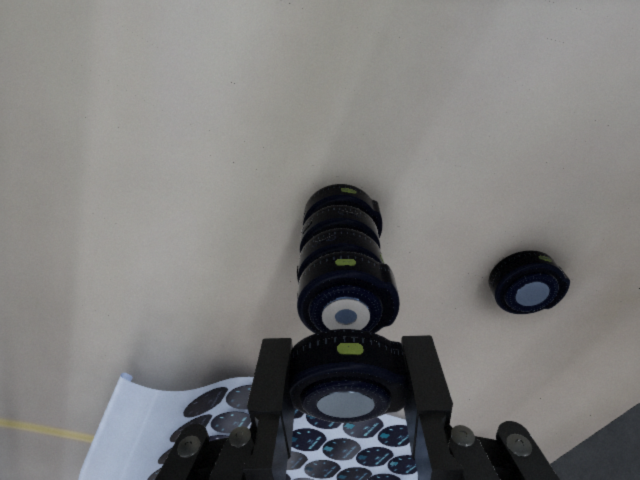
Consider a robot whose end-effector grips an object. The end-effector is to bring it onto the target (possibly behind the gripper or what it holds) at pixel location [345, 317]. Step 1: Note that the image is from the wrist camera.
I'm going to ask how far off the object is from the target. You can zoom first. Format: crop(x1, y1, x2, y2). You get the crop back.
crop(250, 250, 420, 420)
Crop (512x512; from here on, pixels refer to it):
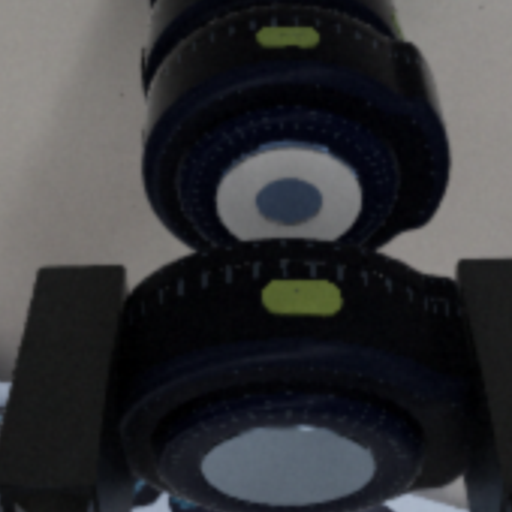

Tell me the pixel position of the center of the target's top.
[289, 204]

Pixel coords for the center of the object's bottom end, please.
[294, 330]

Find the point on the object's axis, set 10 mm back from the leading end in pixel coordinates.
[298, 442]

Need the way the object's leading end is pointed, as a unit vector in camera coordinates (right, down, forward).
[0.02, -0.69, 0.72]

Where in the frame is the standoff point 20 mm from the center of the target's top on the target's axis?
[298, 377]

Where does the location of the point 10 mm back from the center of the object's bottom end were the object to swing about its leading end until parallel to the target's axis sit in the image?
[300, 432]

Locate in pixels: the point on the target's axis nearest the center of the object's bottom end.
[296, 338]

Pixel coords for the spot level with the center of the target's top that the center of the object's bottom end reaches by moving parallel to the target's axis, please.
[287, 196]

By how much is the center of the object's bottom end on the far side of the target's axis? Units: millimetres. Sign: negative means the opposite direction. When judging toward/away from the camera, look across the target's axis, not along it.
-1

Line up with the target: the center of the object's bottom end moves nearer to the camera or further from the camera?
further

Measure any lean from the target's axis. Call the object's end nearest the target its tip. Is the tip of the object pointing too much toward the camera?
Yes

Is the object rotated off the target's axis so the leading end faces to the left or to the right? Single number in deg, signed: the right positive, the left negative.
1

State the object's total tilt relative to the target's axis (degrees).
9 deg
